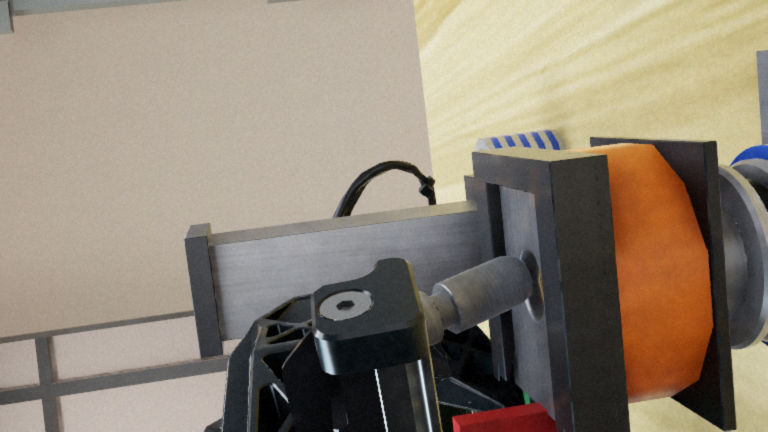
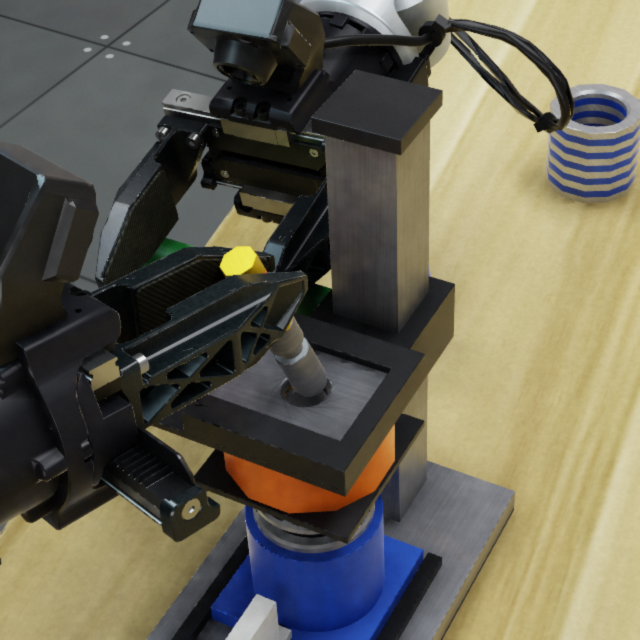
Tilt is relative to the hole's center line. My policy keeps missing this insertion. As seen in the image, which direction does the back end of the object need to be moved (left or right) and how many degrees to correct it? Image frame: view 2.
Right, 17 degrees
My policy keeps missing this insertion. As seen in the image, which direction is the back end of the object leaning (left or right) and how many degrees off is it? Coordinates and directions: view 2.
Left, 17 degrees
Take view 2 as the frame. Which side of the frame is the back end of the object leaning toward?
Left
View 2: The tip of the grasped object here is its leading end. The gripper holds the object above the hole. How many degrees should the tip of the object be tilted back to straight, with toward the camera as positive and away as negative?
+9°
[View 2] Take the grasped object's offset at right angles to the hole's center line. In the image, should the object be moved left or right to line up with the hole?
Left
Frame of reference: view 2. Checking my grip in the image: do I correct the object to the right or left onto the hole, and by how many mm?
Left, 2 mm
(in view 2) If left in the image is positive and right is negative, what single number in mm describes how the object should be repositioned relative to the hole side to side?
+2 mm
